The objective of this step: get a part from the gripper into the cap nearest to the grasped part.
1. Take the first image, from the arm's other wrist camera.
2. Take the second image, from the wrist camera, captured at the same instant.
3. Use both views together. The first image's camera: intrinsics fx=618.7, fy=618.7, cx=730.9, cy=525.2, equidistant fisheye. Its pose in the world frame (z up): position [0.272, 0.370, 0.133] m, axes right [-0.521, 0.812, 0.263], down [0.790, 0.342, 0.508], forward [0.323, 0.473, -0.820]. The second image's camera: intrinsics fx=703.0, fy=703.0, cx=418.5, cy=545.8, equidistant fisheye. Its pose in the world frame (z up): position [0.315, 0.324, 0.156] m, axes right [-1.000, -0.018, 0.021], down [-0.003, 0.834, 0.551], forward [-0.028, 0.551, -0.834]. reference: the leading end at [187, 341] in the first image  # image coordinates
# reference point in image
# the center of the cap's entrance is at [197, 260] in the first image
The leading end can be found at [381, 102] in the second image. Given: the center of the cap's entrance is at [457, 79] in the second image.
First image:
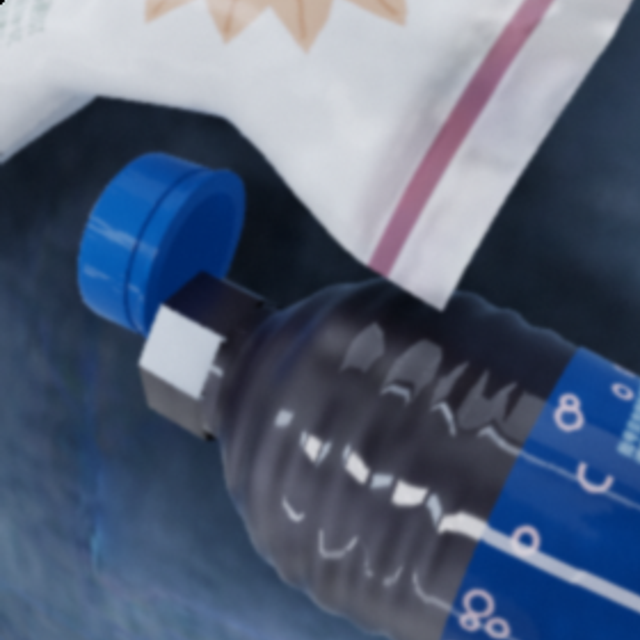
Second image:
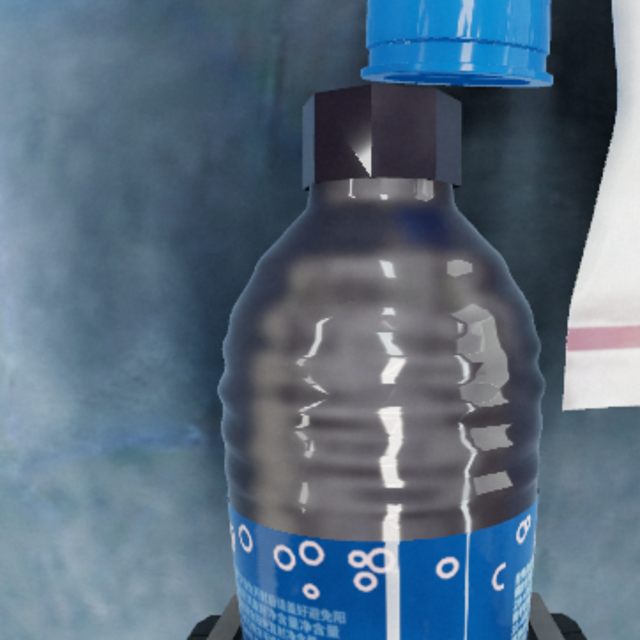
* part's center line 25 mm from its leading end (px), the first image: [289, 396]
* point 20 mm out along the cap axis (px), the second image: [453, 188]
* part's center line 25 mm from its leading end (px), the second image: [381, 246]
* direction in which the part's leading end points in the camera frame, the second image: [0.00, -0.92, -0.39]
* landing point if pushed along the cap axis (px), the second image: [381, 75]
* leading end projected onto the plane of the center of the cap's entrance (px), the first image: [168, 332]

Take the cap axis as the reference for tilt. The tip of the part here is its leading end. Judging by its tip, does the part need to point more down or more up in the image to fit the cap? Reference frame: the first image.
down

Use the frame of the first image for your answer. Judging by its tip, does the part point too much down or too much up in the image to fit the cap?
up

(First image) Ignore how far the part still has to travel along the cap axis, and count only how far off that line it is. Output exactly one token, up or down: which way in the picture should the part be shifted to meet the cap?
up

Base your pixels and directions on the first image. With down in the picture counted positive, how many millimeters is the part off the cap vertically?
13.4 mm

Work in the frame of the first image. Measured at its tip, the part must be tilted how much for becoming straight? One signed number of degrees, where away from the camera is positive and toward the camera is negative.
-10°

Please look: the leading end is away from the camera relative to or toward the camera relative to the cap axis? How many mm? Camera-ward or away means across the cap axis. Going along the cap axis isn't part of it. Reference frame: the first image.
0.6 mm away
